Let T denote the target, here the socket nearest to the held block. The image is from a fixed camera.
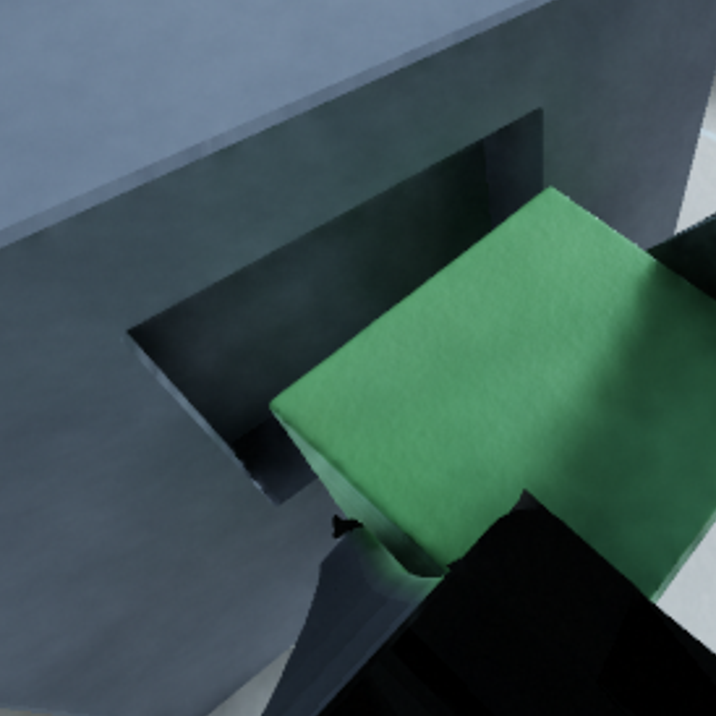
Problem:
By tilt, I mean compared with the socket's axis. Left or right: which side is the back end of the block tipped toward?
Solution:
Right

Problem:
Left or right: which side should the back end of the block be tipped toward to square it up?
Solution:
Left

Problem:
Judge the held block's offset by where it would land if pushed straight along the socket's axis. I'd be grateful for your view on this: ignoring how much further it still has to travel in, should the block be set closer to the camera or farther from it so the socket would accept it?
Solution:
closer

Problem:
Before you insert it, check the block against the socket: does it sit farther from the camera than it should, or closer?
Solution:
Farther

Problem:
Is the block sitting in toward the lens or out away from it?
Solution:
out
